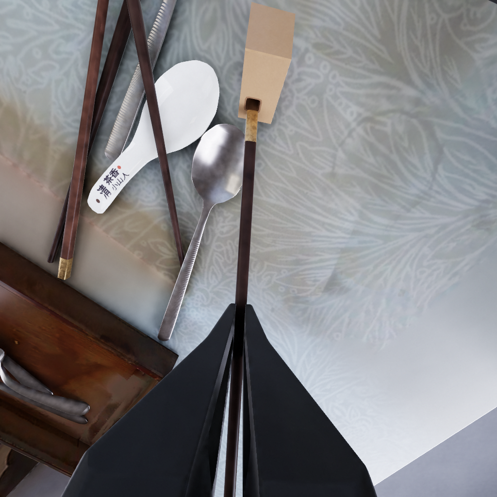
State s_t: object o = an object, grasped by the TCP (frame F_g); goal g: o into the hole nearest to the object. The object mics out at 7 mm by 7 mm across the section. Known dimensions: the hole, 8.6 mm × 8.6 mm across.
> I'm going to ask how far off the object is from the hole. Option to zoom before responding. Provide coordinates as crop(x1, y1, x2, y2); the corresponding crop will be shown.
crop(210, 70, 310, 170)
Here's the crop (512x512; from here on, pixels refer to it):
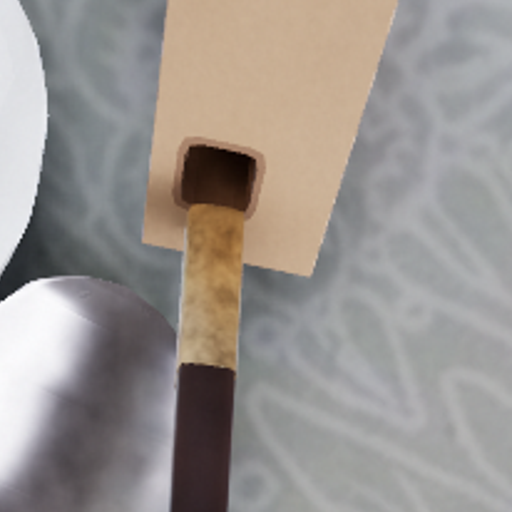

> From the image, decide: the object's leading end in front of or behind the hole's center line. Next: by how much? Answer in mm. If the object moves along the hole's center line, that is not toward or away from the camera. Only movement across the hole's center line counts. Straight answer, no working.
4 mm behind

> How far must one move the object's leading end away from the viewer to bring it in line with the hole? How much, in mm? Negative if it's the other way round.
-4

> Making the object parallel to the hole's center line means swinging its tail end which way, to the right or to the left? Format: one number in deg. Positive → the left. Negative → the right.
3

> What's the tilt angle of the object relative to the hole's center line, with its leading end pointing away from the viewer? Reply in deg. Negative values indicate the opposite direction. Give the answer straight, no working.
0
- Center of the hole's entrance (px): (218, 180)
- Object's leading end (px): (214, 222)
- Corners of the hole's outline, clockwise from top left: (187, 141), (260, 156), (246, 217), (178, 202)
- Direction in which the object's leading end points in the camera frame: [0.05, -0.98, 0.18]
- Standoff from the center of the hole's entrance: 2 mm
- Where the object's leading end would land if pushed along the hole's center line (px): (216, 210)
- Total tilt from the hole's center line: 3°
